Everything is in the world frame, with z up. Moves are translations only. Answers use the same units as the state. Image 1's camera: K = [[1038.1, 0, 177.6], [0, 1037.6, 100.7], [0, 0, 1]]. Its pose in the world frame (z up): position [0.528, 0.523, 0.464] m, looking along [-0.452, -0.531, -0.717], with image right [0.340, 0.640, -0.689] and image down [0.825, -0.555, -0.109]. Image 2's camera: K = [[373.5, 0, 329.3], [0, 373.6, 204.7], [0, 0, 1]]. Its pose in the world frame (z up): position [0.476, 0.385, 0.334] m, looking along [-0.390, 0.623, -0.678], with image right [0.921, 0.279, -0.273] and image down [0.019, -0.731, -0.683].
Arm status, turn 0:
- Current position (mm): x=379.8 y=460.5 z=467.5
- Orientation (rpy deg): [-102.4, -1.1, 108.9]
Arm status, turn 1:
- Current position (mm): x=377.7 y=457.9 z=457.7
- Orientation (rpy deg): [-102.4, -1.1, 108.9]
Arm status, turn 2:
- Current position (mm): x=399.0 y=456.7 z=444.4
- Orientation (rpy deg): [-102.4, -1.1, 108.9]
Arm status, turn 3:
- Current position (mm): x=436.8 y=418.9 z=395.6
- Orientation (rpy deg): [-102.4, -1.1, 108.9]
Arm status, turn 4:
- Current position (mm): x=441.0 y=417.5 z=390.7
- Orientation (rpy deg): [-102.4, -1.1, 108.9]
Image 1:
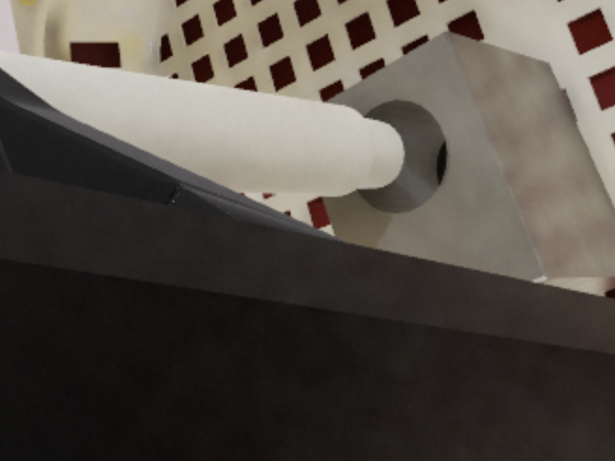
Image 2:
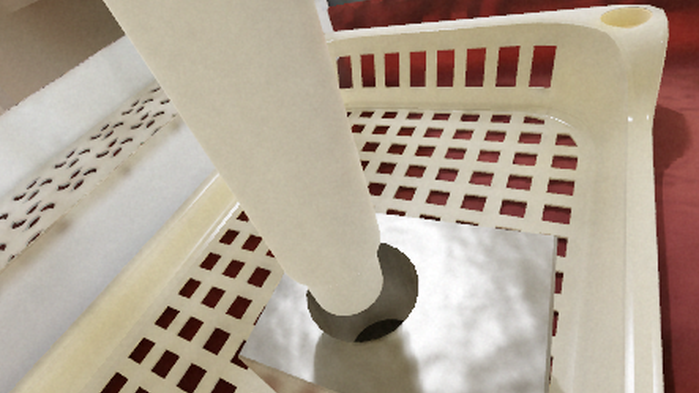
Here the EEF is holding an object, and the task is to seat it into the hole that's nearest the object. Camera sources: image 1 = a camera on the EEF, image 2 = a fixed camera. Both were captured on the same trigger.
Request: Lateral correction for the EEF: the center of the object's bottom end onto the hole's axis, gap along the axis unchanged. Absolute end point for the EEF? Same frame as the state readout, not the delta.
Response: x=442.4 y=419.5 z=390.7

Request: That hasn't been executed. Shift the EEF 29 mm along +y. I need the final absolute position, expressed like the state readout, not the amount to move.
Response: x=441.0 y=446.5 z=390.7

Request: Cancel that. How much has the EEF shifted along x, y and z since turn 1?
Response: x=63.3 y=-40.4 z=-67.0
